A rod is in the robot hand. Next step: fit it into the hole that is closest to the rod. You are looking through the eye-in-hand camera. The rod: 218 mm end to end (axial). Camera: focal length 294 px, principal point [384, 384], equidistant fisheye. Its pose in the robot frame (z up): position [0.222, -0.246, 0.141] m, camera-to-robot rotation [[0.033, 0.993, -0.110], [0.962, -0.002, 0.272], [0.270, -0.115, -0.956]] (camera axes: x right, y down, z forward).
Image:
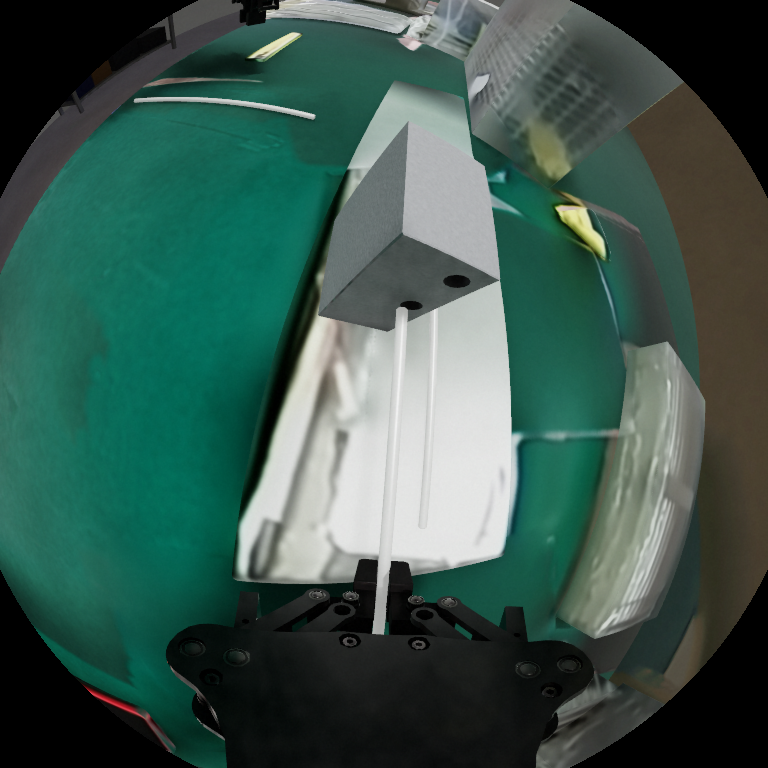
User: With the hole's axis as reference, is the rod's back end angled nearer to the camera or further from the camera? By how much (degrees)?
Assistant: 4° nearer

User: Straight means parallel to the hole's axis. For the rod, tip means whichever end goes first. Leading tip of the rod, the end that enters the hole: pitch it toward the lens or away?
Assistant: Toward the lens

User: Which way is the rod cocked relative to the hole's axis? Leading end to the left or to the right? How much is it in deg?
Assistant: 0°

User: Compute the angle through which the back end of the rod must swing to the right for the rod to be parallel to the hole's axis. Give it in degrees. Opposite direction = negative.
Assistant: 0

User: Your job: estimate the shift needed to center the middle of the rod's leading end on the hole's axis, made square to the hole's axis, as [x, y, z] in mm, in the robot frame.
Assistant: [0.5, 4.4, -1.6]

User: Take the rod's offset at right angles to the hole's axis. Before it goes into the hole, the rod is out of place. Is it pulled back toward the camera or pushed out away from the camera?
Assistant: Pulled back

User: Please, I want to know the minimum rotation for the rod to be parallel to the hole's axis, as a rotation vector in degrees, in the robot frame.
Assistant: [0, 4, 1]

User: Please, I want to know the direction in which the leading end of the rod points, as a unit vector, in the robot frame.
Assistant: [-0.99, 0.13, -0.06]
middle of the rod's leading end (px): [402, 308]
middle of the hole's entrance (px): [411, 305]
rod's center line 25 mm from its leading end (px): [398, 369]
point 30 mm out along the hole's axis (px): [407, 378]
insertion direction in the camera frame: [0.07, -0.99, 0.14]
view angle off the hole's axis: 66°
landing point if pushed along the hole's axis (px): [402, 302]
